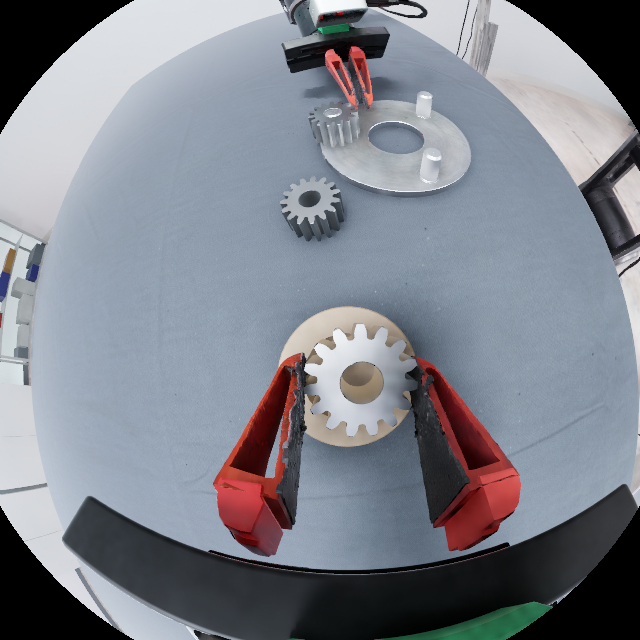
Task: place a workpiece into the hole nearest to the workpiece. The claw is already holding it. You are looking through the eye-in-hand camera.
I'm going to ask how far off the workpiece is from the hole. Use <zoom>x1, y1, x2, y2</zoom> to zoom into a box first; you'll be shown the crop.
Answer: <zoom>270, 260, 480, 470</zoom>
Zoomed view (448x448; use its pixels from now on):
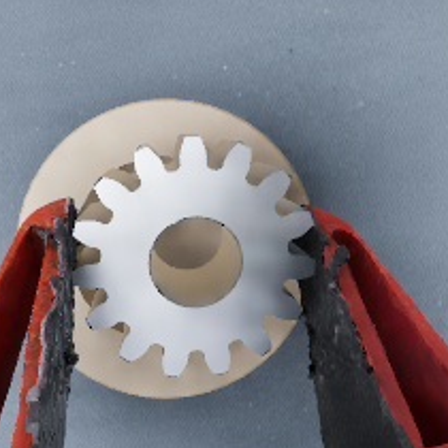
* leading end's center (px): x=186, y=234
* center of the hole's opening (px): x=162, y=250
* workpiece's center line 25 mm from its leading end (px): x=195, y=262
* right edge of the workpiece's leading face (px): x=285, y=230
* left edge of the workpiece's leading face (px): x=86, y=237
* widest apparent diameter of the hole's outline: 187 px
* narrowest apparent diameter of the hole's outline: 185 px
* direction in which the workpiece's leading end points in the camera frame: [0.09, 0.01, 1.00]
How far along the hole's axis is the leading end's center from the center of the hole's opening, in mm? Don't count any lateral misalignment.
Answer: Can't tell exactly when looking along the axis: about 8 to 21 mm. A look from the side would help.
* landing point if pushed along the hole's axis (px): x=188, y=234
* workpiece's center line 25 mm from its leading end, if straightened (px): x=180, y=235
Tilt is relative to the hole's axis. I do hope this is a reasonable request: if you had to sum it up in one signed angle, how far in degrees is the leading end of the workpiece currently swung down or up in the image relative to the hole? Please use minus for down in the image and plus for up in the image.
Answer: +10°
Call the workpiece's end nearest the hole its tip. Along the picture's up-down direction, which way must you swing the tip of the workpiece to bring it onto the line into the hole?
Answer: Downward
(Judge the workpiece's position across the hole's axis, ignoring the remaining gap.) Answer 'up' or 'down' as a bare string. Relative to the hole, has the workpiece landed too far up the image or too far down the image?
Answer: up
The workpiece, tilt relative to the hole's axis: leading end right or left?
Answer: left
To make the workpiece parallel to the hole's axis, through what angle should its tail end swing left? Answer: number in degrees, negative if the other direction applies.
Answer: 6
